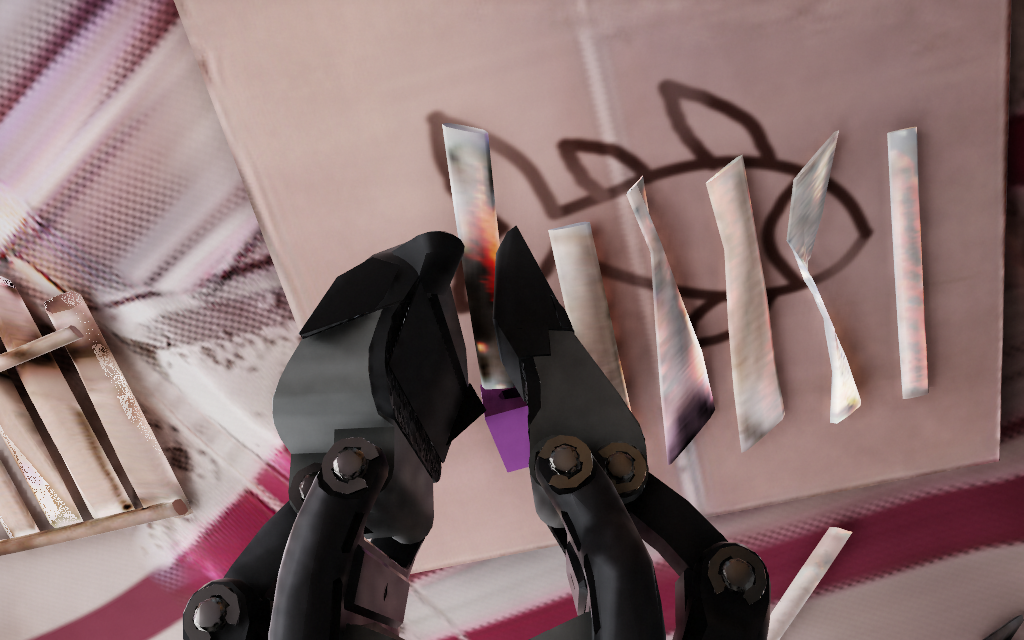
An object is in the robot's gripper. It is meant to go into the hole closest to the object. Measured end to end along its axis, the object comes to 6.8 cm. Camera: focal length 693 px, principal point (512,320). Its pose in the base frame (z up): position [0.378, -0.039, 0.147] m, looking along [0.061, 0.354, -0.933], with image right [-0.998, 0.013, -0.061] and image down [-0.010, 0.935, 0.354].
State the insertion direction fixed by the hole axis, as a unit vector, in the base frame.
[-0.21, 0.91, -0.37]

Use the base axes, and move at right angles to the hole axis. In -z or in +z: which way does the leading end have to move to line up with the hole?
+z

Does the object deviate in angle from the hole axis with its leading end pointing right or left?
left

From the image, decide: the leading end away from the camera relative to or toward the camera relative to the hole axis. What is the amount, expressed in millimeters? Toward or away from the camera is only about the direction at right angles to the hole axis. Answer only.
2.2 mm away

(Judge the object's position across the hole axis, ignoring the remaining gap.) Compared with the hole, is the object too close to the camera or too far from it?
Too far

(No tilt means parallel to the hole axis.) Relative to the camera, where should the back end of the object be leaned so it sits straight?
Toward the camera

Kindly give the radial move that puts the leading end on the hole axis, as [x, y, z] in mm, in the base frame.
[-4.2, -0.5, 1.1]

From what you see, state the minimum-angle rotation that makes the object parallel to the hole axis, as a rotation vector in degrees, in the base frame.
[-6, 2, 9]
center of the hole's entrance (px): (517,391)
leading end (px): (499,386)
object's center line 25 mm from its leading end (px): (489,305)
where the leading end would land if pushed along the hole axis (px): (501,391)
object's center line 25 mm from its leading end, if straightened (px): (471,314)
